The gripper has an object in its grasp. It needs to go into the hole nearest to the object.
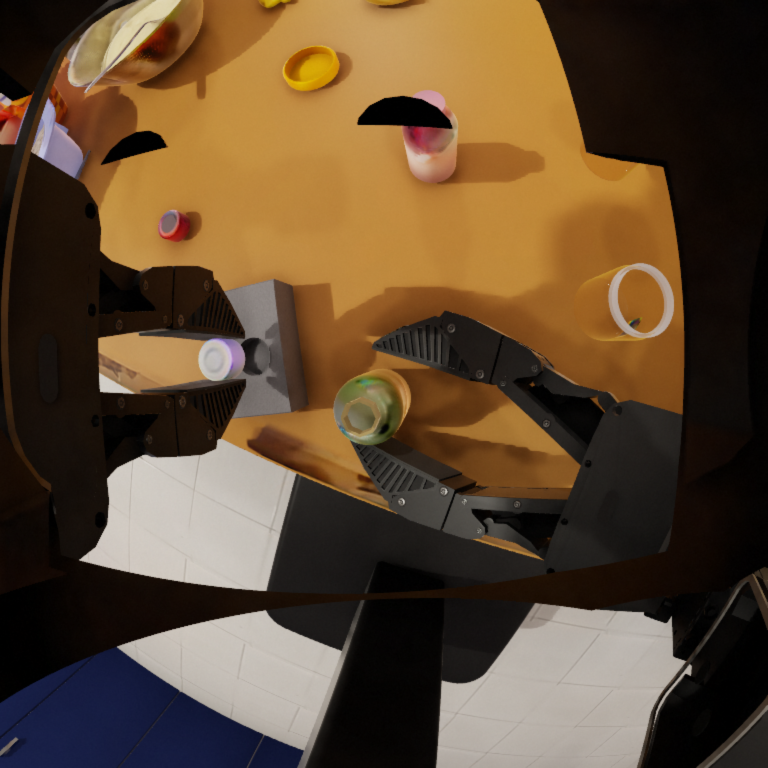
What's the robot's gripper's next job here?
Shift the object 3 mm nearer to the camera. Then push it straight in.

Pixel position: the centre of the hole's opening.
(253, 356)

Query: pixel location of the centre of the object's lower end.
(228, 358)

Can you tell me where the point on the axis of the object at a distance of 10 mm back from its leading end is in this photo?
(219, 359)

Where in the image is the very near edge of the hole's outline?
(270, 355)

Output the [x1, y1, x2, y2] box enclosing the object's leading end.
[212, 338, 246, 379]

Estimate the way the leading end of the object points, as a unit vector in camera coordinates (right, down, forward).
[0.13, -0.09, 0.99]

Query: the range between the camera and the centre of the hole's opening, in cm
24.1 cm

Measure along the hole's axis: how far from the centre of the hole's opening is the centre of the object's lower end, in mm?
25 mm

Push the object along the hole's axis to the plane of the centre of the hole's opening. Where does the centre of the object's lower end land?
(249, 357)
